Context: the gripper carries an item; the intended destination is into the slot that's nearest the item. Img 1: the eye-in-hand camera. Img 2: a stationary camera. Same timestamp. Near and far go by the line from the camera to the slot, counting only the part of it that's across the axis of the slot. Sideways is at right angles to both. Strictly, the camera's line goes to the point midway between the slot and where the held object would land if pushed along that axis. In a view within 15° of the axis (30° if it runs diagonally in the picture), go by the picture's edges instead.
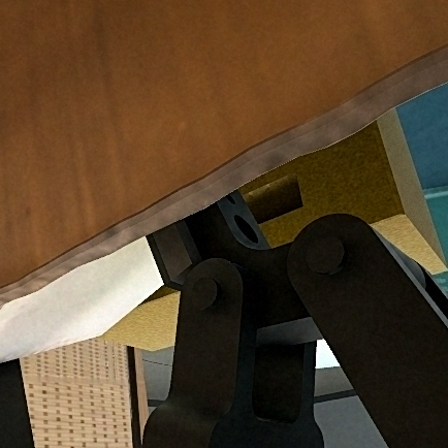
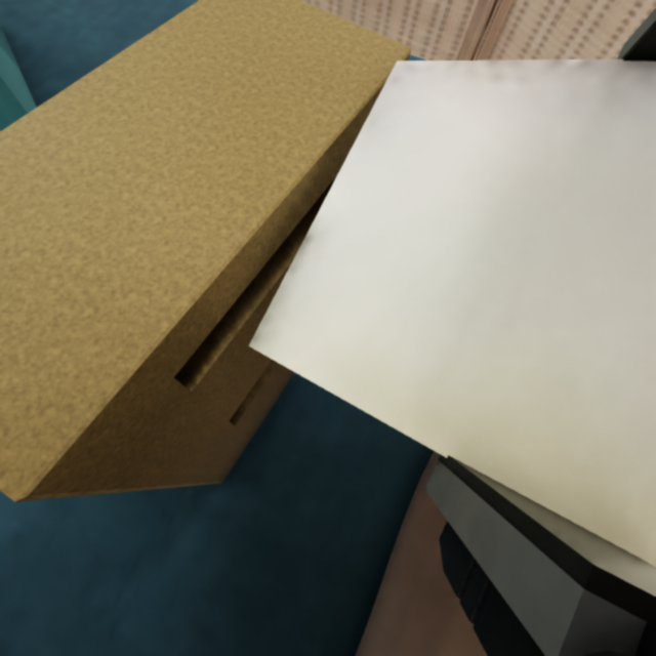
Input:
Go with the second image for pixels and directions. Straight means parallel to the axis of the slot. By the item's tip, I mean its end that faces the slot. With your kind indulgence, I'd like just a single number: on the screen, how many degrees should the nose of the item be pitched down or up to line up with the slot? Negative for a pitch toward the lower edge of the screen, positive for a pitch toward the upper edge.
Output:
+9.2°
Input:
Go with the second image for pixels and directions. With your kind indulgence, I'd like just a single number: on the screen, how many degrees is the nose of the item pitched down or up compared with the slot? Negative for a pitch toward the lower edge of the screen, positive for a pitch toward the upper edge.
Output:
-9.2°
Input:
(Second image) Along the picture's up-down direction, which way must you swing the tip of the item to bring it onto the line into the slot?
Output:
Upward
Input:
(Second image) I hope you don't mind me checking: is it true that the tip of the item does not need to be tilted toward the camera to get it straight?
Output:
No
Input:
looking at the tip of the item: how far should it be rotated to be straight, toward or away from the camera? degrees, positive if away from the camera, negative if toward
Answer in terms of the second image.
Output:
-17.4°
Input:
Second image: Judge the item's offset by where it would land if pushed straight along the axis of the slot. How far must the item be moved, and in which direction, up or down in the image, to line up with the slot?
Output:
16.0 mm down
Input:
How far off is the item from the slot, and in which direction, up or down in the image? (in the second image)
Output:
16.0 mm up
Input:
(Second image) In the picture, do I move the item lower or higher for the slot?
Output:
Move it lower in the picture.
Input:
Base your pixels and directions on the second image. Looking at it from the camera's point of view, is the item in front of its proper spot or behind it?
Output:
front
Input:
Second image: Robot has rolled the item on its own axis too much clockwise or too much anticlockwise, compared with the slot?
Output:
anticlockwise
